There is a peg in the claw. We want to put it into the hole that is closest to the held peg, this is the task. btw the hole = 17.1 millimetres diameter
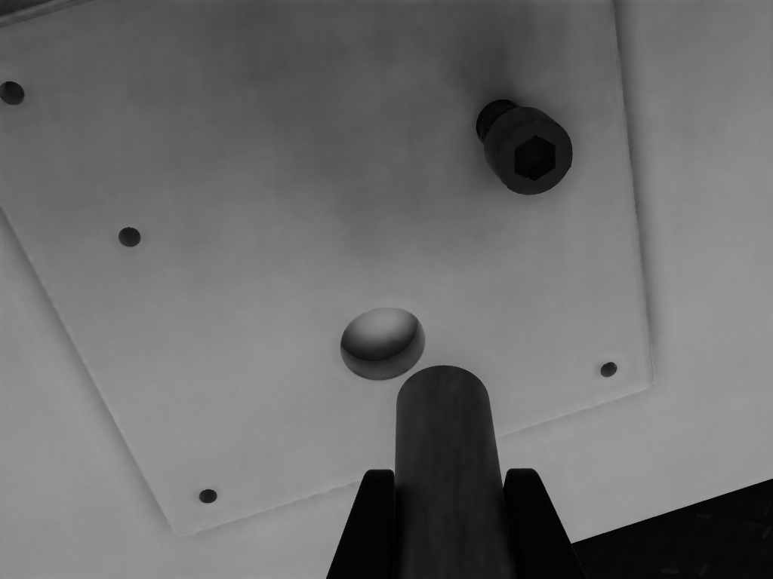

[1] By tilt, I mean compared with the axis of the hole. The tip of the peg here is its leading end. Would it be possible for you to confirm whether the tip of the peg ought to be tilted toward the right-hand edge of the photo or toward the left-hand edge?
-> It ought to be tilted toward the left-hand edge.
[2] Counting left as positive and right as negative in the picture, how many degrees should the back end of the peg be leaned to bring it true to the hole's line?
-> -10°
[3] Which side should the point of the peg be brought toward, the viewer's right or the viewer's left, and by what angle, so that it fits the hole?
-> The viewer's left, 10°
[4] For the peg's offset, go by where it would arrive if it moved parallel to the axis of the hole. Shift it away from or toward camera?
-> Away
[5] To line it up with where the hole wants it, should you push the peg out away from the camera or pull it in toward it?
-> Push out
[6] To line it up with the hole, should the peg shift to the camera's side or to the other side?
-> the other side
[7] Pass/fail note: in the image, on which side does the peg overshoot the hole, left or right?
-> Right
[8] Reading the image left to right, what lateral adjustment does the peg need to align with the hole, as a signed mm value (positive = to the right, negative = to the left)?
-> -6.7 mm
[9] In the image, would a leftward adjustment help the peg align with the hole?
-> Yes
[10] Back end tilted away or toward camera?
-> toward
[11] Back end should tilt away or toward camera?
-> away
